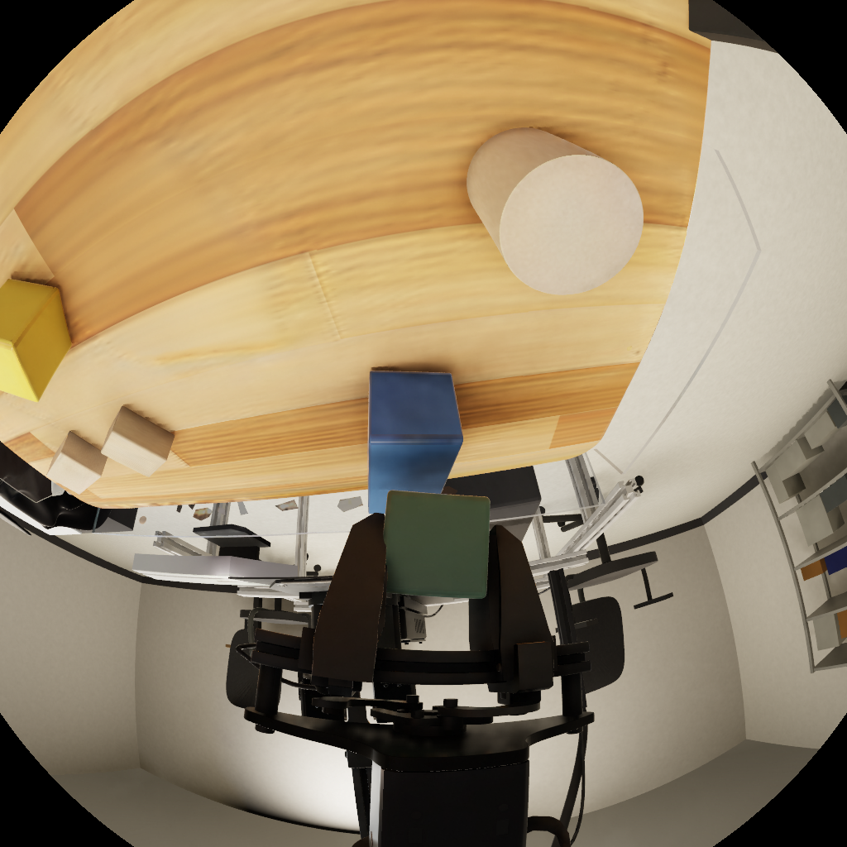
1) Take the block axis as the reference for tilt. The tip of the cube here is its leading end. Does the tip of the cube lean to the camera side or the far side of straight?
It leans to the camera side, by 10.3°.
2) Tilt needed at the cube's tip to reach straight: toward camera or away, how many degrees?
Away, 10.3°
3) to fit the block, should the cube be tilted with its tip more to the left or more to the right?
left
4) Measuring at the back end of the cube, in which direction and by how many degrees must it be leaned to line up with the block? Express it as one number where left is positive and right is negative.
-9.6°
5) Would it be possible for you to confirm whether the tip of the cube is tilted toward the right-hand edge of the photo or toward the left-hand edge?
It is tilted toward the right-hand edge.
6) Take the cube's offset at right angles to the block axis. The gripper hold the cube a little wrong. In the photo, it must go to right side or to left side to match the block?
Left side
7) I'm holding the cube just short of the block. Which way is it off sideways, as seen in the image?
Right.
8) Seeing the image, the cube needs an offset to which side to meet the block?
The left
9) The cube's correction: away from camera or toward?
Away from the camera.
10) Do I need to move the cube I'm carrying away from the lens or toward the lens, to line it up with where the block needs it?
I need to move it away from the lens.
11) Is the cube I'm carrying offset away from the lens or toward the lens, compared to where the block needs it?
It's offset toward the lens.
